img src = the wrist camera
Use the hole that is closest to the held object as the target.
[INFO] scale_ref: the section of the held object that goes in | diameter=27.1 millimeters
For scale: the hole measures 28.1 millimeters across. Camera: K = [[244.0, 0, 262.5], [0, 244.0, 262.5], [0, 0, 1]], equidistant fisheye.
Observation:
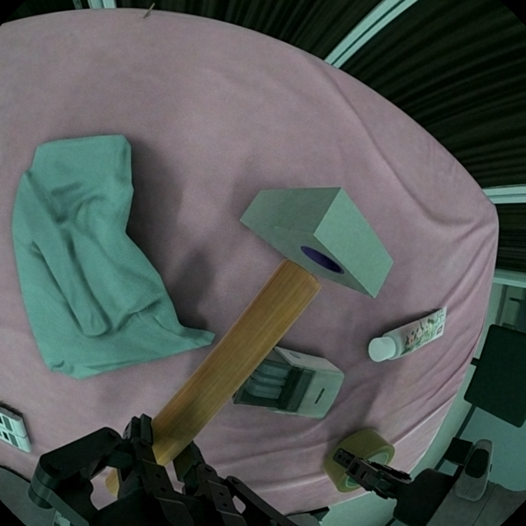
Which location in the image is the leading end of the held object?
(303, 272)
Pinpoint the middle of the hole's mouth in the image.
(322, 260)
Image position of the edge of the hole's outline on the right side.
(340, 271)
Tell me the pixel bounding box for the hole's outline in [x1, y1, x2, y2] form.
[303, 248, 341, 272]
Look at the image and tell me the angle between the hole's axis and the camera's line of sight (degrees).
77 degrees
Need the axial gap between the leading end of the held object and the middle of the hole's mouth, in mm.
14.7 mm
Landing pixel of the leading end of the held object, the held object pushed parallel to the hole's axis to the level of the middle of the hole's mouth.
(316, 250)
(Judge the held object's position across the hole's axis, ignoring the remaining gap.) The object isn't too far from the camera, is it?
No, it isn't.
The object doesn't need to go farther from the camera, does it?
Yes, it does.
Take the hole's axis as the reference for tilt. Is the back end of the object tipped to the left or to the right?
left
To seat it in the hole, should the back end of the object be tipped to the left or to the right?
right
